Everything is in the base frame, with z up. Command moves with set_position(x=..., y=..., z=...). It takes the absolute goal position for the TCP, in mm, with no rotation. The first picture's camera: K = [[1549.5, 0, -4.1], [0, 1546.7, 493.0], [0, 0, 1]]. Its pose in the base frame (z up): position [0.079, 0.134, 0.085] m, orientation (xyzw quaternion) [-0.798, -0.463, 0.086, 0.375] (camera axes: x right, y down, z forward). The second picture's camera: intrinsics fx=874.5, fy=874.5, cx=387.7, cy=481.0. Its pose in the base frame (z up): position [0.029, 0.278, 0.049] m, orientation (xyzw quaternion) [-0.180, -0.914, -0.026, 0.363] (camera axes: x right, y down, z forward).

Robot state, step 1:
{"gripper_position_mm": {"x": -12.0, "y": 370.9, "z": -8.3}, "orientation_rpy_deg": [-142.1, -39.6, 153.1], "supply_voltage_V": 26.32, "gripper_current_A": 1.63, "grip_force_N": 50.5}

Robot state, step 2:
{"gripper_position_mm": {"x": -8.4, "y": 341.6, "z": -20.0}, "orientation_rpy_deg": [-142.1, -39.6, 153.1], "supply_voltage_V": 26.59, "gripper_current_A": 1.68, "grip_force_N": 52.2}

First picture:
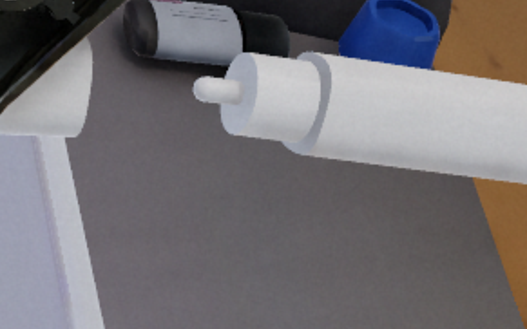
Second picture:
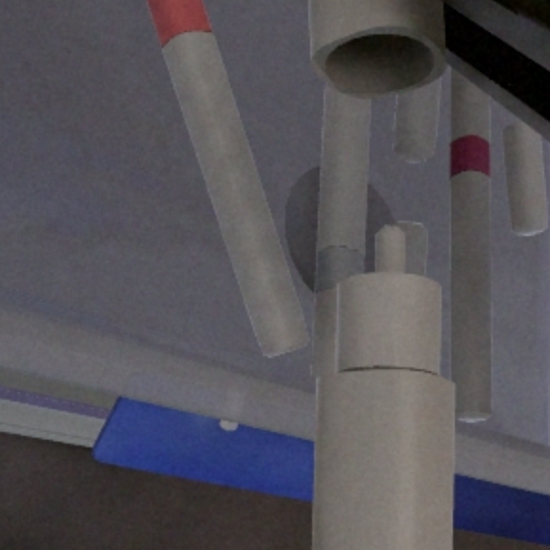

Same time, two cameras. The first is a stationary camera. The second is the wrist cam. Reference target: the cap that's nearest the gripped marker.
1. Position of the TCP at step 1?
{"x": -12.0, "y": 370.9, "z": -8.3}
